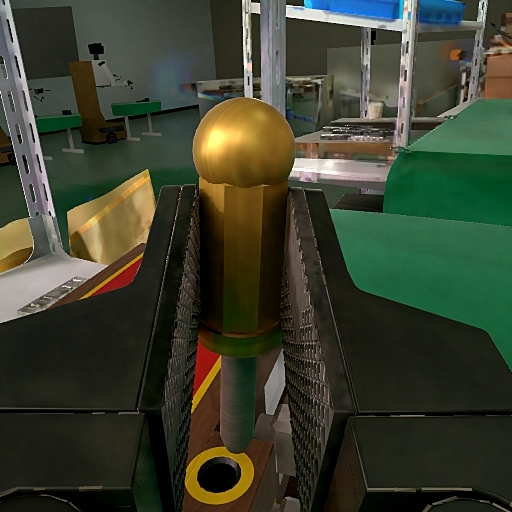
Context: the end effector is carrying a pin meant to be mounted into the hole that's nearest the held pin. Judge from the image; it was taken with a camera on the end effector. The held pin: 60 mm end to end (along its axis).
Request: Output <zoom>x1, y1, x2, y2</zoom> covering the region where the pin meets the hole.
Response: <zoom>100, 272, 340, 512</zoom>
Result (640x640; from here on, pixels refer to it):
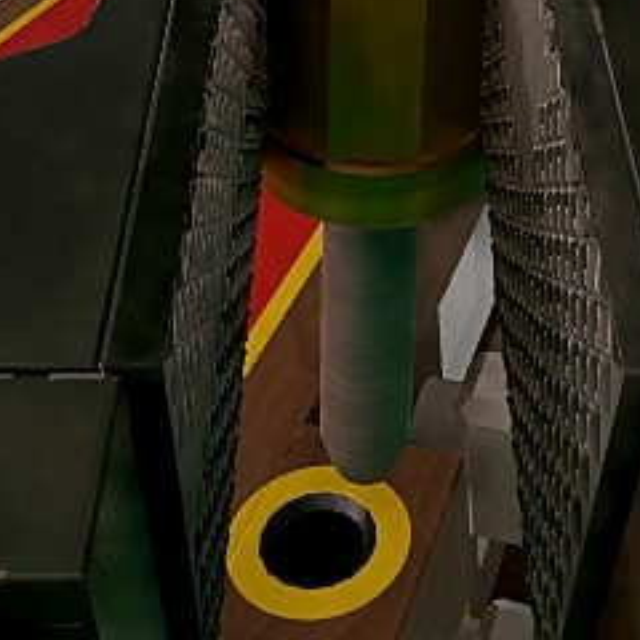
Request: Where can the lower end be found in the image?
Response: [364, 464]
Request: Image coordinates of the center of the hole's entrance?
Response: [318, 537]
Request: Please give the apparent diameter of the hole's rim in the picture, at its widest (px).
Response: 105
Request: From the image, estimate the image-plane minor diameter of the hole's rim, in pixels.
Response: 83
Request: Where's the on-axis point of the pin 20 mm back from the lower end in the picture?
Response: [371, 218]
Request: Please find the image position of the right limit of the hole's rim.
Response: [369, 529]
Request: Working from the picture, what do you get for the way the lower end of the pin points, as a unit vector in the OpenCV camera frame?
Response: [-0.04, 0.92, 0.39]
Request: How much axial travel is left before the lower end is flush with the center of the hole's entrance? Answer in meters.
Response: 0.007 m
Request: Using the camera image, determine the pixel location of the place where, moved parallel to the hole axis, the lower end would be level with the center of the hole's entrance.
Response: [371, 535]
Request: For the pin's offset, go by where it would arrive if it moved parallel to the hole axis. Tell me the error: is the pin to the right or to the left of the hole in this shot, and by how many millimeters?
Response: To the right, 4 millimeters
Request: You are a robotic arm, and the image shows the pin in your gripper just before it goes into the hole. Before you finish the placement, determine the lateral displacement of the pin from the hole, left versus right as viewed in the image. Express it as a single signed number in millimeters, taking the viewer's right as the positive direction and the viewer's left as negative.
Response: +4 mm
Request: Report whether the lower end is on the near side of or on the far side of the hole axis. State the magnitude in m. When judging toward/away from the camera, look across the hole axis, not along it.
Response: 0.001 m to the near side
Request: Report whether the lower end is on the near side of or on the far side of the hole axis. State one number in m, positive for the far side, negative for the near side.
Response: -0.001
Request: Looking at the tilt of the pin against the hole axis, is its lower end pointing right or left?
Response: Left
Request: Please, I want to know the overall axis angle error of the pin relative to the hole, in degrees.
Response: 5
